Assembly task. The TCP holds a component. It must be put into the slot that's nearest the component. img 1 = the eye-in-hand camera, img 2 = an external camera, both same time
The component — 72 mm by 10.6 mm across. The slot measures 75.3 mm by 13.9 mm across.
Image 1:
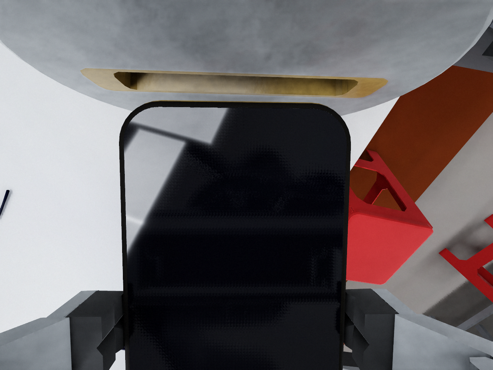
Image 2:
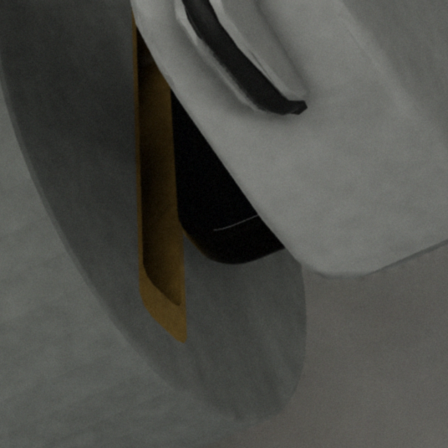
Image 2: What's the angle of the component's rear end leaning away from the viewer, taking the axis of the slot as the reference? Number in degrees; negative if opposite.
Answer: 2

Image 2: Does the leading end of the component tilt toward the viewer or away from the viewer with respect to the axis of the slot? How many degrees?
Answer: toward, 2°

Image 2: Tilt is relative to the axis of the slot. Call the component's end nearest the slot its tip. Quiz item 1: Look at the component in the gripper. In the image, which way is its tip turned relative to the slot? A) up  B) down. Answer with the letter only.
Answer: A

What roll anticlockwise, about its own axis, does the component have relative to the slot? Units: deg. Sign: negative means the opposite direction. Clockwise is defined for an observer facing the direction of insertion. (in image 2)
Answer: 1

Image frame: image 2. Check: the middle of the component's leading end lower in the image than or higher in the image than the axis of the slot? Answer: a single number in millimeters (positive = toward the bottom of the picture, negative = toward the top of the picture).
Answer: -1

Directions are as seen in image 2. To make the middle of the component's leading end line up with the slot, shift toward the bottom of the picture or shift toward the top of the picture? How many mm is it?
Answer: down, 1 mm

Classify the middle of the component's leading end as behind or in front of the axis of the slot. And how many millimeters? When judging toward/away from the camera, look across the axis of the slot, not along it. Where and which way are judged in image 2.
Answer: in front, 1 mm

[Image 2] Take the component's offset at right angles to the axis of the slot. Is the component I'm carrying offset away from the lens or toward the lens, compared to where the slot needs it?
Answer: It's offset toward the lens.

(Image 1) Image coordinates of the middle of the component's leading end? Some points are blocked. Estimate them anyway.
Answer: [236, 103]

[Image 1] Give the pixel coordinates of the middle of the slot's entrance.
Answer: [238, 85]

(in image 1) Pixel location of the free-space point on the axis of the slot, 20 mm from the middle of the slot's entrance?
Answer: [237, 146]

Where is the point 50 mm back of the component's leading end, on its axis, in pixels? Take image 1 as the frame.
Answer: [236, 257]

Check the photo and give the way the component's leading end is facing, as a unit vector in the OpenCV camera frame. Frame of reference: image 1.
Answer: [0.01, -1.00, -0.07]

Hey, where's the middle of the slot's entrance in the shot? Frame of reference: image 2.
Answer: [158, 154]

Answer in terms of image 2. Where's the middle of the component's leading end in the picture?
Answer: [180, 139]

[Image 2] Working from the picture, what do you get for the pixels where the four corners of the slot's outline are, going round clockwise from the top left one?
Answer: [135, 6], [171, 43], [181, 311], [143, 275]

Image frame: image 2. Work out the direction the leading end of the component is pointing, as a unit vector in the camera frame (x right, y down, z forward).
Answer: [-0.85, 0.35, 0.40]

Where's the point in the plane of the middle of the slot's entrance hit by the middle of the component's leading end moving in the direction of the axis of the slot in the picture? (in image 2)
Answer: [153, 152]

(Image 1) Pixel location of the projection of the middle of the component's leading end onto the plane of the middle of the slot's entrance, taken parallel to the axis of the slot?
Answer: [237, 83]

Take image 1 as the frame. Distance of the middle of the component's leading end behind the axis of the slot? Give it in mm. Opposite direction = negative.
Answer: -2

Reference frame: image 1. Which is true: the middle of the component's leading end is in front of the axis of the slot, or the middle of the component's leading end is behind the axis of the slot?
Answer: in front
